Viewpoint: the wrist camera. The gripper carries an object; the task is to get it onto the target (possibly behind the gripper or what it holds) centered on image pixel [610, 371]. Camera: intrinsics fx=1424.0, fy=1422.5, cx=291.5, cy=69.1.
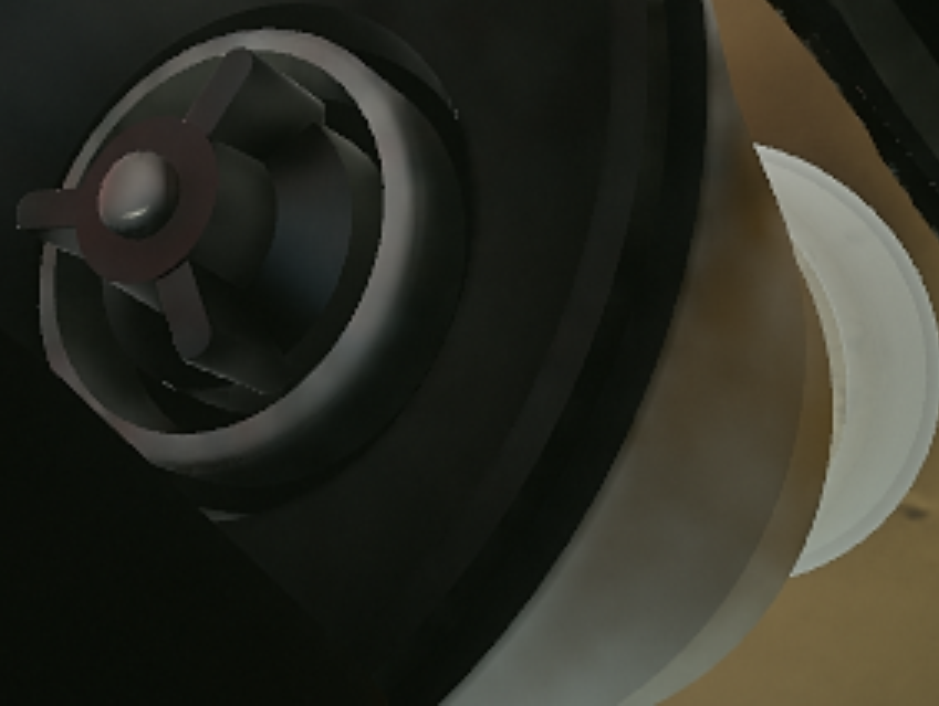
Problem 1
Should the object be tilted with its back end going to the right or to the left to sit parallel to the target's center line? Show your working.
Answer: Leading end at (518,399)
50 mm back along its center line: (118,184)
If it were straight, that would be at (270,450)
The difference has a component of 177.7 px to the left
At about 18.83 px/mm, that's 177.7 / 18.83 = 9.4 mm
Its back end leans asin(9.4 / 50) = 11° that way, so its leading end points to the right
=> Right
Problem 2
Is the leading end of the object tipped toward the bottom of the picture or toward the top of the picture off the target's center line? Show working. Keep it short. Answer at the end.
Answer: Leading end at (518,399)
50 mm back along its center line: (118,184)
If it were straight, that would be at (270,450)
The difference has a component of 266.7 px toward the top of the picture
At about 21.13 px/mm, that's 266.7 / 21.13 = 12.6 mm
Its back end leans asin(12.6 / 50) = 15° that way, so its leading end points toward the bottom of the picture
=> Down
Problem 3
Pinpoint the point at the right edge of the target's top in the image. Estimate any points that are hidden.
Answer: (849,374)
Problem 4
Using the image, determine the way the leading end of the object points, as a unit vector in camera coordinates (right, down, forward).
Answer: [0.53, 0.39, 0.75]
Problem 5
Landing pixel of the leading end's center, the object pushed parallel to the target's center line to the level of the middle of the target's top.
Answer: (572,388)
